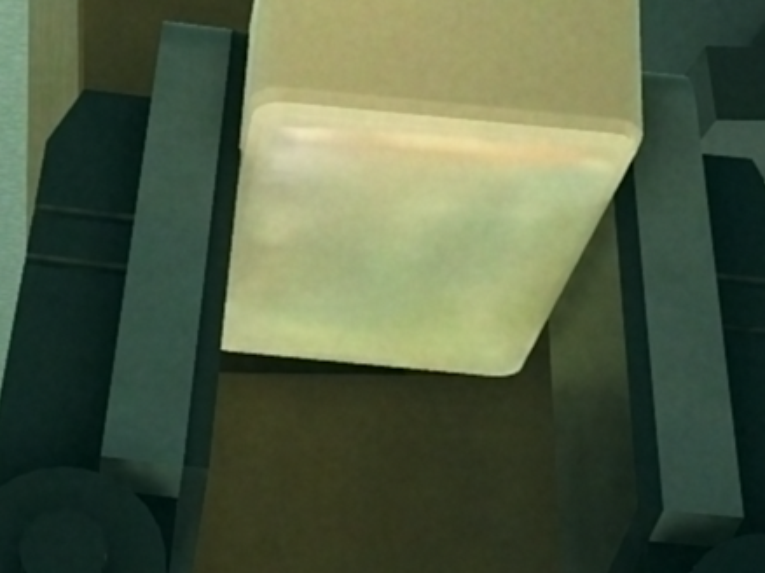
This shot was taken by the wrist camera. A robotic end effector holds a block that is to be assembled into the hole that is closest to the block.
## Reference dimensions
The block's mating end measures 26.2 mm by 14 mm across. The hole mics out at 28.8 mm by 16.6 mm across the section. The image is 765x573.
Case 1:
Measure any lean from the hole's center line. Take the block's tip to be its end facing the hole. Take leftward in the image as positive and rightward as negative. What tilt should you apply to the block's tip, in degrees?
7°

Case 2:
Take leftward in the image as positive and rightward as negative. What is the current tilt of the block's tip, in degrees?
-7°

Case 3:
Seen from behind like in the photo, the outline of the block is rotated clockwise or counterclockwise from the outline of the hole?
clockwise

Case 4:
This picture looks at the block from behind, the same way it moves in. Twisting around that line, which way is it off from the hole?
Clockwise.

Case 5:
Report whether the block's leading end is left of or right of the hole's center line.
left

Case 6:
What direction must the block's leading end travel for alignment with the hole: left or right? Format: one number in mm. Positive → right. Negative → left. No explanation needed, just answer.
+3

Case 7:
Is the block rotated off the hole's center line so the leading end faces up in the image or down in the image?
down

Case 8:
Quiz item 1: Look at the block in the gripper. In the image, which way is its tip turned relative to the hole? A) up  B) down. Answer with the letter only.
B

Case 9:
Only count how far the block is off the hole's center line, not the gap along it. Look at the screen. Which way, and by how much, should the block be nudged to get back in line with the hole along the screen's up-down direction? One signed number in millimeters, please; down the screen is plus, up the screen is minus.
-7 mm

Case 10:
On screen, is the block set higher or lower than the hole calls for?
lower

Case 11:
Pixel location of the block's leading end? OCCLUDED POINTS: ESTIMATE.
[361, 293]

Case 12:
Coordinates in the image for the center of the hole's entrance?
[332, 287]

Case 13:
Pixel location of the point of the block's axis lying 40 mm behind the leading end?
[438, 48]

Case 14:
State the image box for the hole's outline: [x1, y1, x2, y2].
[177, 197, 487, 377]

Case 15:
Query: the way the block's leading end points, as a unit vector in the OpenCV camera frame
[-0.10, 0.57, 0.82]

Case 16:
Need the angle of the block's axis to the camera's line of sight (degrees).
26°

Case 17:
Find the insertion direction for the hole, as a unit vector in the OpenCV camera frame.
[-0.23, 0.47, 0.85]

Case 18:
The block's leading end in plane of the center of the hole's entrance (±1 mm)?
no

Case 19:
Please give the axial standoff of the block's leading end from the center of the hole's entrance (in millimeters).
20 mm

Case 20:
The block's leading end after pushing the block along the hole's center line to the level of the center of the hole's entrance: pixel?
[305, 361]

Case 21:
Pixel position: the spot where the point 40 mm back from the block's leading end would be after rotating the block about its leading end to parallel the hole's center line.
[514, 108]

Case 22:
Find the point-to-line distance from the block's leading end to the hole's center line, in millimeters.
8 mm
